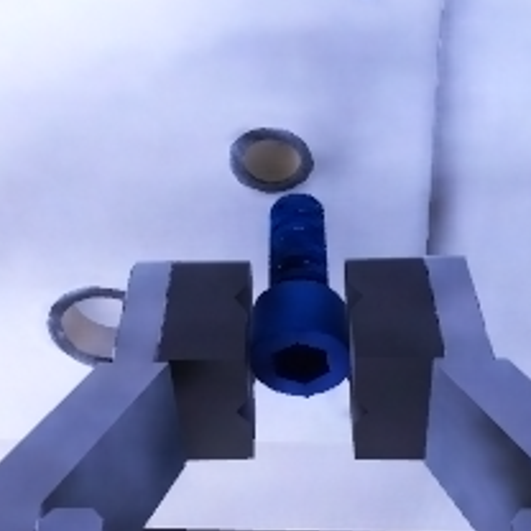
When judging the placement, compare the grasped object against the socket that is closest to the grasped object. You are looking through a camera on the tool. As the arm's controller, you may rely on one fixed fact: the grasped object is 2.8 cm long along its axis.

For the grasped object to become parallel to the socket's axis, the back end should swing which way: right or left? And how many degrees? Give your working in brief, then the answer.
Leading end at [296, 211]
20 mm back along its center line: [299, 313]
If it were straight, that would be at [296, 315]
The difference has a component of 3.1 px right
At about 7.8 px/mm, that's 3.1 / 7.8 = 0.4 mm
Its back end leans asin(0.4 / 20) = 1° that way, so its leading end points left
Final answer: left, 1°
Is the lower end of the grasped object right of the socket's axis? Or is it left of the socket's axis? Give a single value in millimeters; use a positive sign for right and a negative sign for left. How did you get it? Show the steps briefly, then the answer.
Leading end at [296, 211], socket at [271, 162]
Gap along the axis ≈ 7.1 mm
Pushed straight in, it lands at [296, 181]
Its miss has a component of 25.8 px right
Scale that way ≈ 6.45 px/mm
Offset = 25.8 / 6.45 = 4.0 mm
Final answer: +4.0
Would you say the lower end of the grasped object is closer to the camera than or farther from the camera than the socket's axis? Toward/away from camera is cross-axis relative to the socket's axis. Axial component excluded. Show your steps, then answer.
Leading end at [296, 211], socket at [271, 162]
Gap along the axis ≈ 7.1 mm
Pushed straight in, it lands at [296, 181]
Its miss has a component of 18.6 px farther from the camera
Scale that way ≈ 5.07 px/mm
Offset = 18.6 / 5.07 = 3.7 mm
Final answer: farther
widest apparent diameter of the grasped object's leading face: 55 px
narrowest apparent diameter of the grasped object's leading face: 41 px
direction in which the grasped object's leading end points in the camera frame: [0.04, -0.53, 0.85]
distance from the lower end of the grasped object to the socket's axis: 5.4 mm
